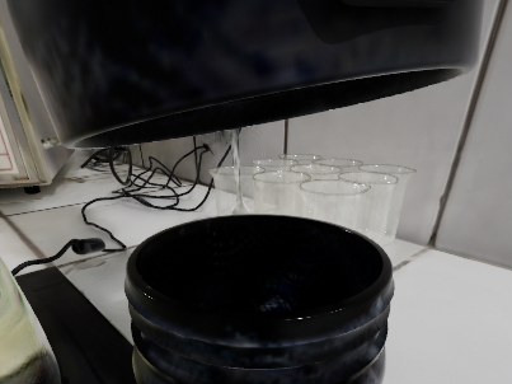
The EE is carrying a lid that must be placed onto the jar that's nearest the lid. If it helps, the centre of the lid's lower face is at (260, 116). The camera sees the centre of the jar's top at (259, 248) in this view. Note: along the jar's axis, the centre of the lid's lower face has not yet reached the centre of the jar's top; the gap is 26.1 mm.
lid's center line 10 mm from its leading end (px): (250, 47)
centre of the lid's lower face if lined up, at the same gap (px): (259, 116)
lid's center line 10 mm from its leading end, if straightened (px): (261, 45)
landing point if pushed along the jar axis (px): (260, 253)

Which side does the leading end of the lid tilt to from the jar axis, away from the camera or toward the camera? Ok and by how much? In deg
5.0 deg toward

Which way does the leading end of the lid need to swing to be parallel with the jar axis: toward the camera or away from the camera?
away

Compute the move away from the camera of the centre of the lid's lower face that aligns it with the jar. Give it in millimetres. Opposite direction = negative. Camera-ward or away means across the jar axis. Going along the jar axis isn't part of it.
+2.6

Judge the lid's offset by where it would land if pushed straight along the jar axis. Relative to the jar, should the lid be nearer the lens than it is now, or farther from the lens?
Farther
